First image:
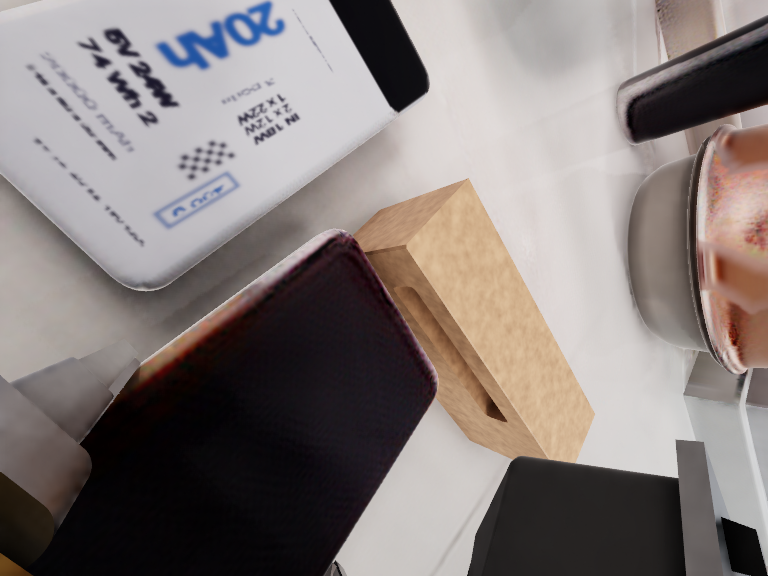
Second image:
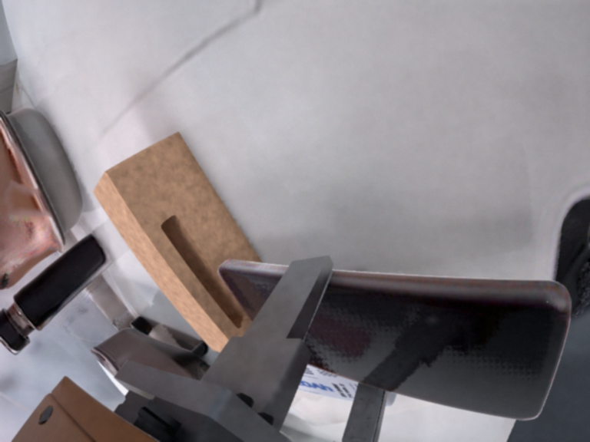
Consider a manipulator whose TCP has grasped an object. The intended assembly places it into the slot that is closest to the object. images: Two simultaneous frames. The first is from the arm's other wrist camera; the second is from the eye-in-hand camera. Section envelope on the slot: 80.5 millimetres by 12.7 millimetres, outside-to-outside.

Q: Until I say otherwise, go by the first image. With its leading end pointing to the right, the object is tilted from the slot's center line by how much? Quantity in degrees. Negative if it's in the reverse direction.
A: 0

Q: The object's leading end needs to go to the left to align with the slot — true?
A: No

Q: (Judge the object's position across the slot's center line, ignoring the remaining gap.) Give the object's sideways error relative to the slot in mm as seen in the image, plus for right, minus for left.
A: -31.2 mm

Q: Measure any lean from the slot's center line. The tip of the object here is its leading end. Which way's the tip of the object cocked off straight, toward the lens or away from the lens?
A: Away

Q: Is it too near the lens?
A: Yes
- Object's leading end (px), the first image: (392, 308)
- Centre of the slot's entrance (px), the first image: (454, 360)
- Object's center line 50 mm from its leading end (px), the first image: (298, 413)
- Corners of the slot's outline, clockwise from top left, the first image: (391, 286), (412, 286), (509, 424), (485, 415)
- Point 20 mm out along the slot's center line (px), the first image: (427, 400)
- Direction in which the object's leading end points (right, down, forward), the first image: [0.57, -0.58, 0.58]
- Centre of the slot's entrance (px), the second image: (206, 275)
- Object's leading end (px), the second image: (249, 309)
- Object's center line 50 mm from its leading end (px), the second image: (306, 326)
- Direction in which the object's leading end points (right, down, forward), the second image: [-0.69, 0.04, 0.72]
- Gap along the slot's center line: 0.0052 m
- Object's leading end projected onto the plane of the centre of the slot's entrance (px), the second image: (244, 309)
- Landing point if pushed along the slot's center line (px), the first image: (400, 299)
